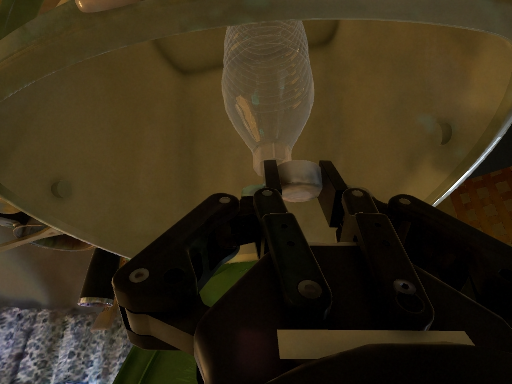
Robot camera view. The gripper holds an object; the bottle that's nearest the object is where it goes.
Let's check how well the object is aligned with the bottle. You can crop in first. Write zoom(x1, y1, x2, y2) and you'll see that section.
zoom(240, 90, 390, 240)
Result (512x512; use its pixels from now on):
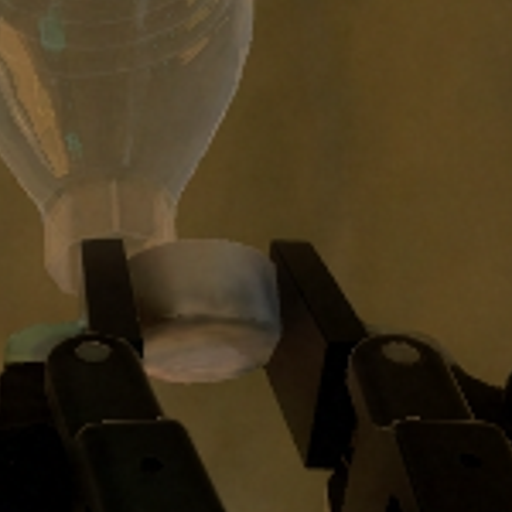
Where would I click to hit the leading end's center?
[193, 277]
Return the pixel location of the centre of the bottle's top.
[111, 267]
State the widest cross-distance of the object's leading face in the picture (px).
166 px
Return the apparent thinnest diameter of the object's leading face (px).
79 px
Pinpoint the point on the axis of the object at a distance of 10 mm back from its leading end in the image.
[196, 330]
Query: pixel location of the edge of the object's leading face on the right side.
[277, 272]
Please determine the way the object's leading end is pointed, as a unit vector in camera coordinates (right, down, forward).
[0.00, -0.91, 0.42]
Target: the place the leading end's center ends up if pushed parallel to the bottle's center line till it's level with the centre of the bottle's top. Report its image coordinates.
[191, 260]
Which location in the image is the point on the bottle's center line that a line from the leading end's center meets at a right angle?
[112, 285]
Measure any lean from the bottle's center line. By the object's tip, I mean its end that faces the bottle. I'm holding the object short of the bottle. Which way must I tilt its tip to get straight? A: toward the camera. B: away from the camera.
B
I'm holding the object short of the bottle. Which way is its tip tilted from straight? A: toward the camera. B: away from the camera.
A
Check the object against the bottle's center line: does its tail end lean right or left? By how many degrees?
Left, 1°
